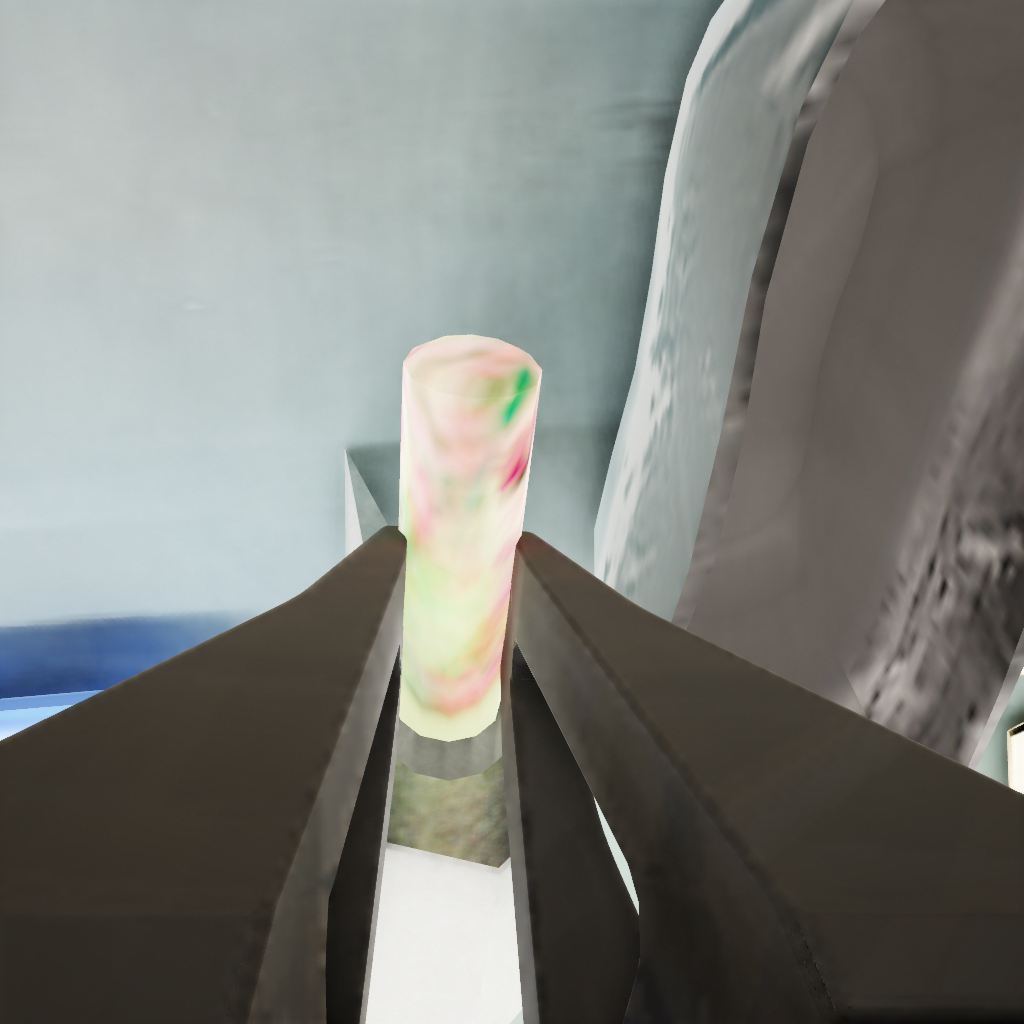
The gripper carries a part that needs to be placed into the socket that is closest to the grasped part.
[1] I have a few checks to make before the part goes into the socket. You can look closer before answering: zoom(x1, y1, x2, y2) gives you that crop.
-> zoom(200, 350, 680, 830)
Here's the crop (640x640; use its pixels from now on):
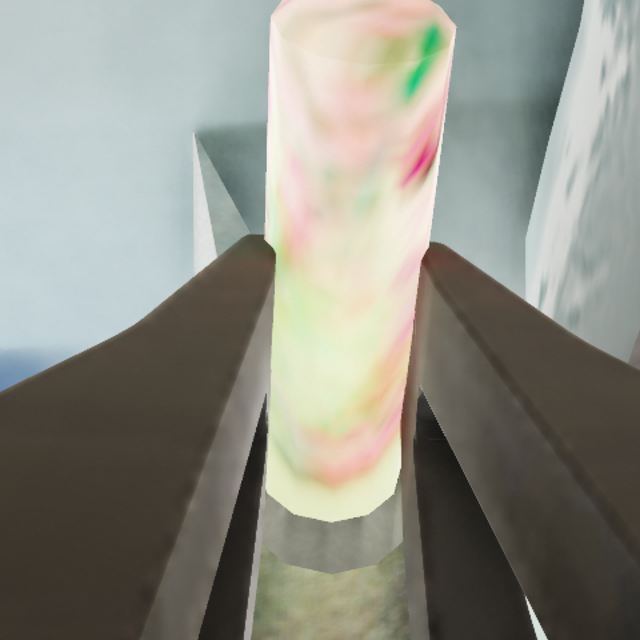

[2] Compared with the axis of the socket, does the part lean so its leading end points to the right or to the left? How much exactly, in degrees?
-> 0°

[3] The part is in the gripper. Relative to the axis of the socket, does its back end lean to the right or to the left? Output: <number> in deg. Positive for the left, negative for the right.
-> 0

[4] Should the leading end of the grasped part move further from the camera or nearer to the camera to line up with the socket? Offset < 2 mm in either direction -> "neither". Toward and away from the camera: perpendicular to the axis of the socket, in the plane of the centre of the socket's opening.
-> nearer

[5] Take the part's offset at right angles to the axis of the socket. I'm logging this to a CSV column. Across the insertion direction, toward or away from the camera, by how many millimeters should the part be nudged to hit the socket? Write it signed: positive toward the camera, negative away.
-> 3.0
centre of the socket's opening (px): (330, 504)
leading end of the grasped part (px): (329, 473)
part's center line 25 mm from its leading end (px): (345, 273)
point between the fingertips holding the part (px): (340, 299)
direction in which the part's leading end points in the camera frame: [-0.10, 0.82, 0.57]
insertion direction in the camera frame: [-0.10, 0.82, 0.56]
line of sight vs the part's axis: 43°
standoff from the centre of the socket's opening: 1.1 mm
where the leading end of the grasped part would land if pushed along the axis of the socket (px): (329, 480)
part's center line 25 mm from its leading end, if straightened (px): (346, 273)
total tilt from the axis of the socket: 0°
